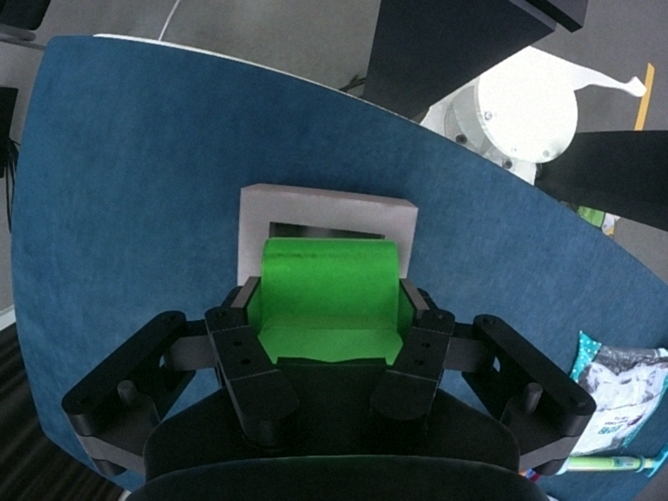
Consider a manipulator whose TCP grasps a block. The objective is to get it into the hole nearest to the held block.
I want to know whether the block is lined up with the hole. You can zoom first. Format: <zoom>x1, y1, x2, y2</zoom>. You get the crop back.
<zoom>220, 180, 490, 450</zoom>
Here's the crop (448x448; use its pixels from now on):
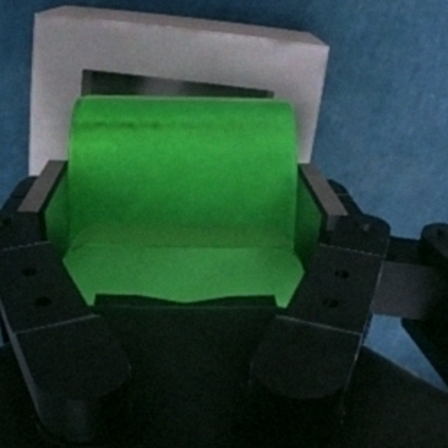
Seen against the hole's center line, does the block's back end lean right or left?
Right
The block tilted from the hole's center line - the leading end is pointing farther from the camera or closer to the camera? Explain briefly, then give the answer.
If it were straight, the block would be seen about 24° from end-on
It's seen about 13° from end-on
Its back end leans 24 - 13 = 11° closer to the camera, so its leading end points farther from the camera
So: Farther
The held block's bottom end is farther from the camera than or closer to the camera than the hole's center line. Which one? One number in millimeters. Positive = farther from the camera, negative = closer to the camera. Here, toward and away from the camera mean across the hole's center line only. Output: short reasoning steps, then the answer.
Leading end at (181, 190), hole at (168, 170)
Gap along the axis ≈ 9.8 mm
Pushed straight in, it lands at (182, 179)
Its miss has a component of 5.8 px farther from the camera
Scale that way ≈ 2.64 px/mm
Offset = 5.8 / 2.64 = 2.2 mm
So: 2.2
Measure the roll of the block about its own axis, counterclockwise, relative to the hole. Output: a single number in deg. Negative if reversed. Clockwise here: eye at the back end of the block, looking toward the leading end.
5
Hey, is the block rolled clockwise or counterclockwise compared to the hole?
Counterclockwise
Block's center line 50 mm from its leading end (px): (182, 234)
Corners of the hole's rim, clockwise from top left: (82, 68), (274, 91), (246, 260), (74, 238)
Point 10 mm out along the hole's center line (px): (165, 181)
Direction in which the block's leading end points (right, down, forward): [-0.02, -0.08, 1.00]
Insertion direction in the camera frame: [0.05, -0.27, 0.96]
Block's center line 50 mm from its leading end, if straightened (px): (168, 268)
